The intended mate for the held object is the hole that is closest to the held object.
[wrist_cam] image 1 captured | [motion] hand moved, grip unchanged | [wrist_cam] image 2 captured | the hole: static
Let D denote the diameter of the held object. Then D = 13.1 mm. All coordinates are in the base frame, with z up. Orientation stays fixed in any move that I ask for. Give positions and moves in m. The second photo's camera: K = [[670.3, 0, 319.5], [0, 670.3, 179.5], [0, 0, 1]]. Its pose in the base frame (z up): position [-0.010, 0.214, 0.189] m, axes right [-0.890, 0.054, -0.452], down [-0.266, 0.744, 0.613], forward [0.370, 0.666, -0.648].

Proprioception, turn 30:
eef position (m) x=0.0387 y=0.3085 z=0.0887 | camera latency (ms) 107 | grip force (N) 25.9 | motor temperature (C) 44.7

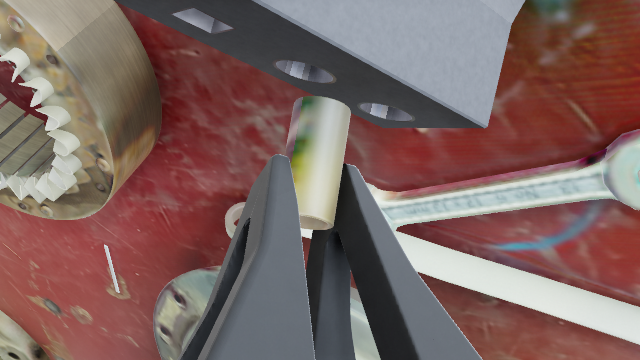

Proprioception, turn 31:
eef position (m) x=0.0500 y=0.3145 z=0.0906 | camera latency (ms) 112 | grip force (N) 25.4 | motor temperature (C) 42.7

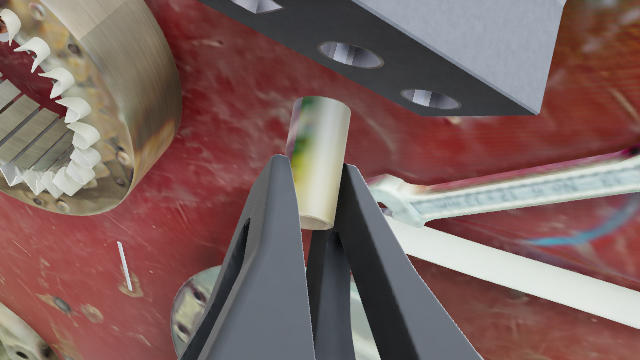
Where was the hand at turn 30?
x=0.0387 y=0.3085 z=0.0887

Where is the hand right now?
x=0.0500 y=0.3145 z=0.0906
